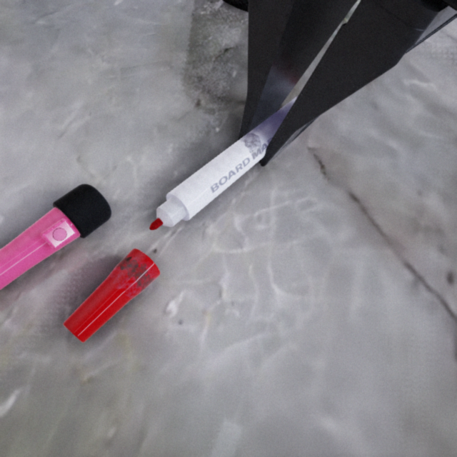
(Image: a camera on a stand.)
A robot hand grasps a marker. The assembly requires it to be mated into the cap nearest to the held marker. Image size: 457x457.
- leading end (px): [149, 229]
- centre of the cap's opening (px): [146, 261]
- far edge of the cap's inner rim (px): [143, 264]
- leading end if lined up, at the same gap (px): [165, 244]
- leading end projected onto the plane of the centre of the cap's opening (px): [130, 246]

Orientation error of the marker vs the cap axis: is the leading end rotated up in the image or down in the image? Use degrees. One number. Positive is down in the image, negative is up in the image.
-3.7

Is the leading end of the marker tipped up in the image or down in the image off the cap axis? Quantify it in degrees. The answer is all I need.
up, 3.7 deg

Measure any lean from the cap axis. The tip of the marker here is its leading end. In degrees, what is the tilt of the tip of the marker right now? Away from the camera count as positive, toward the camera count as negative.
+1.9°

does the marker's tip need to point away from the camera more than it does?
no
